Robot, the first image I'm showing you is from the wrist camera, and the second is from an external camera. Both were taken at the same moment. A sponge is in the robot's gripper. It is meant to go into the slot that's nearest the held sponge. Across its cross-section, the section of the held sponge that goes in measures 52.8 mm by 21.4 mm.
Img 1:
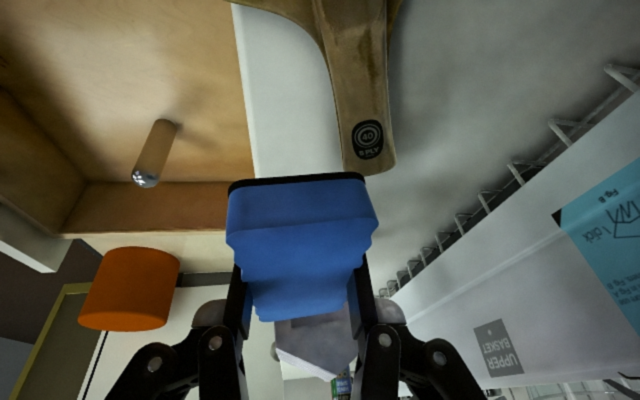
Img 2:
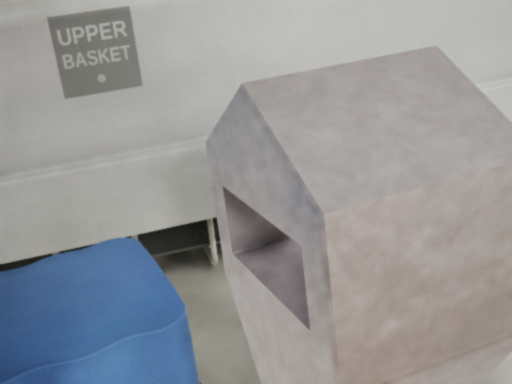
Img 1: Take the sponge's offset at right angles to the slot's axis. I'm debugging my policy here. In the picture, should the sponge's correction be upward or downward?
Upward
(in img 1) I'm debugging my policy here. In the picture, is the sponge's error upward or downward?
Downward
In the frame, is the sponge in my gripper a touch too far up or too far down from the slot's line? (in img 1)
down
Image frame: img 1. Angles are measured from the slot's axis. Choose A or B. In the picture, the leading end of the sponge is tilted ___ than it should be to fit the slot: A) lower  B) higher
A
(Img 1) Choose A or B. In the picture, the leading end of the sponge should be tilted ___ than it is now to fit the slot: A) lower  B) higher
B
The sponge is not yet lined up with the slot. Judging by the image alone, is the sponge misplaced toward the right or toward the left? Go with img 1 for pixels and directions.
Toward the left
